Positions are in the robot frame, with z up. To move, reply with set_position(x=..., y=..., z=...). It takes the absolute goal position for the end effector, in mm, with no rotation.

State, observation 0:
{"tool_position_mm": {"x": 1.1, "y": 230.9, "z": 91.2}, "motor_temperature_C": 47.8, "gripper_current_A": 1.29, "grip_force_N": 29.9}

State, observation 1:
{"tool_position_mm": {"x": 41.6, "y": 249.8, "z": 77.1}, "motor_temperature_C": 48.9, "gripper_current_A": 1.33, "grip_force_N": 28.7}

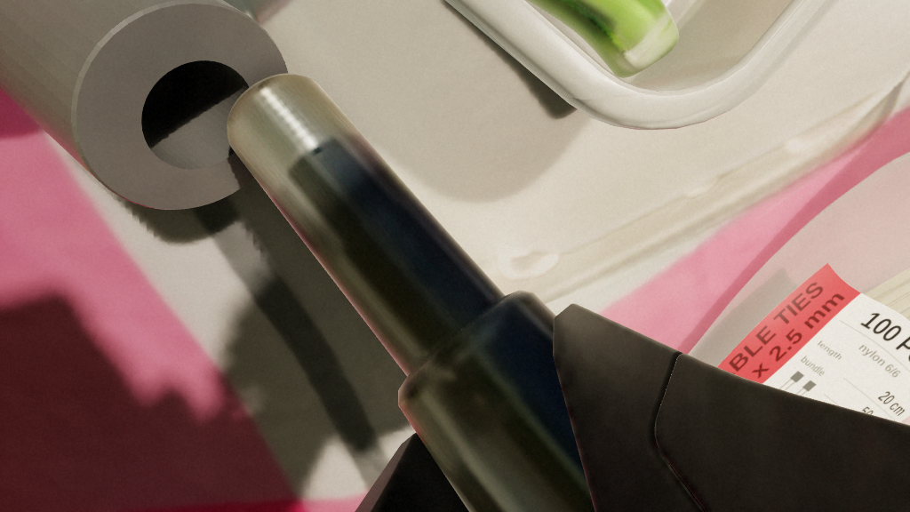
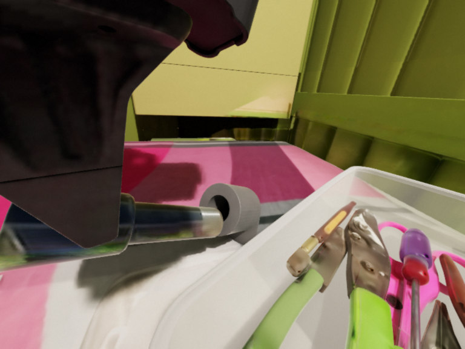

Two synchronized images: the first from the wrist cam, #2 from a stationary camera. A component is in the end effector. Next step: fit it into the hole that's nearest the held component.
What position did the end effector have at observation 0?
{"x": 1.1, "y": 230.9, "z": 91.2}

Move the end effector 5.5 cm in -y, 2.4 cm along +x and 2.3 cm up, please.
set_position(x=65.6, y=194.8, z=100.1)

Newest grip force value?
28.7 N
